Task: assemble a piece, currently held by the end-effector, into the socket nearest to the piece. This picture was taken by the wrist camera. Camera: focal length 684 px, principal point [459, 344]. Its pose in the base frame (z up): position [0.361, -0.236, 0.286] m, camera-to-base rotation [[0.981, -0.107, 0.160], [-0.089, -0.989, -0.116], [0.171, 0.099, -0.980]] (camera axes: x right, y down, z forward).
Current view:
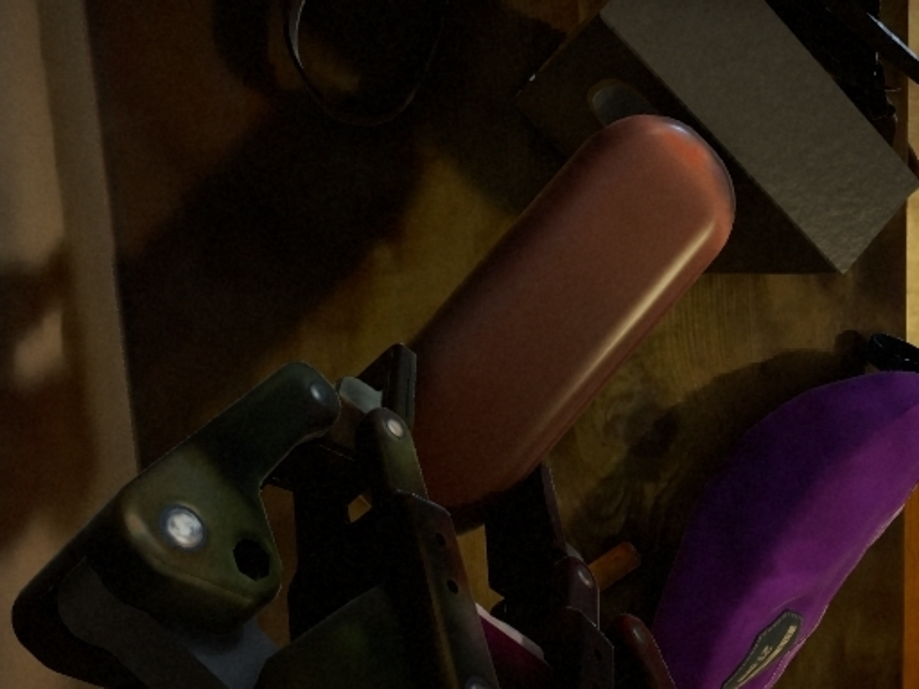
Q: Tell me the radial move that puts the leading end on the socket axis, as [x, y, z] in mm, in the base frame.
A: [-1.5, 1.6, -26.5]

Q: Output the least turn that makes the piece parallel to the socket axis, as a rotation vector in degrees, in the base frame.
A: [0, 0, 0]

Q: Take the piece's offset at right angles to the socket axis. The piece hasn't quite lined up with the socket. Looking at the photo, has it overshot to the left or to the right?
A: It has overshot to the right.

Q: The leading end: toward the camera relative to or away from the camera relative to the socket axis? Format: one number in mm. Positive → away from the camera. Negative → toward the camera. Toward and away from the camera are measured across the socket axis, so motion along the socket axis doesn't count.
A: -25.2

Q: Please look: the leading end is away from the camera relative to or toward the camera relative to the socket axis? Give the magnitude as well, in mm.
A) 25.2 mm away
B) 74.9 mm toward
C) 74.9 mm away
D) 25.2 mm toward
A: D

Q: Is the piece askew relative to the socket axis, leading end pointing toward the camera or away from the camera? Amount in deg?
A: away, 1°

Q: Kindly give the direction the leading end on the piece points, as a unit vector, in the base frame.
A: [0.74, 0.68, -0.01]

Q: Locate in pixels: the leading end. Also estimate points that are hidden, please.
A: [695, 147]

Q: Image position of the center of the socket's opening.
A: [657, 148]

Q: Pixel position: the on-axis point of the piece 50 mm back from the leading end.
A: [584, 273]

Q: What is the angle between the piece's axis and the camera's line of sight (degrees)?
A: 63°

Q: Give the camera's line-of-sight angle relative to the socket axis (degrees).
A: 66°

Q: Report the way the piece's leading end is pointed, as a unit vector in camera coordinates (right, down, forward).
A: [0.66, -0.75, 0.05]

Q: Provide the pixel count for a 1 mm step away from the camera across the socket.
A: 1.3

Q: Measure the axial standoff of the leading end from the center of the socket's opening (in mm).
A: 3.7 mm

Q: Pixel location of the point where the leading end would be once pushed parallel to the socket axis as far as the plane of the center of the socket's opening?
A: [703, 137]

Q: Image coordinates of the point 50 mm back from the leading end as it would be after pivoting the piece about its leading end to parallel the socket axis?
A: [584, 274]

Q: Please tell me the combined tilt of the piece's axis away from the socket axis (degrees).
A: 1°
